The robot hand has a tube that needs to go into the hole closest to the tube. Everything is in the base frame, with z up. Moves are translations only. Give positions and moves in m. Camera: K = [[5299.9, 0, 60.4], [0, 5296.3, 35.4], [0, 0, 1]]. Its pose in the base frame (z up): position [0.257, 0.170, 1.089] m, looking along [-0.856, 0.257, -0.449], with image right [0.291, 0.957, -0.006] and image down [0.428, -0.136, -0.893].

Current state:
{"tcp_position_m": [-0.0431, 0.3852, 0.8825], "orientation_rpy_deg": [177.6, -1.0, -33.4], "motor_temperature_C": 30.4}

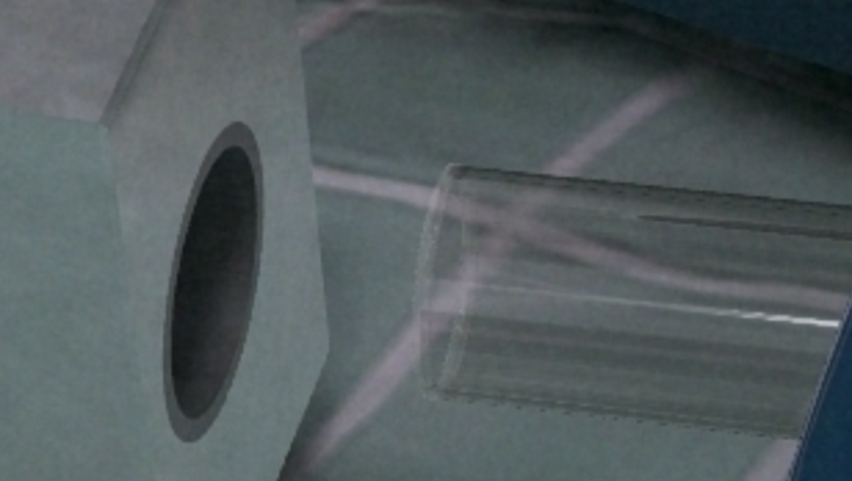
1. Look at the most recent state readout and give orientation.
[177.6, -1.0, -33.4]
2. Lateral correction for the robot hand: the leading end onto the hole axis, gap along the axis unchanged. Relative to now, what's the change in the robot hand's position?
[0.0014, -0.0010, -0.0026]
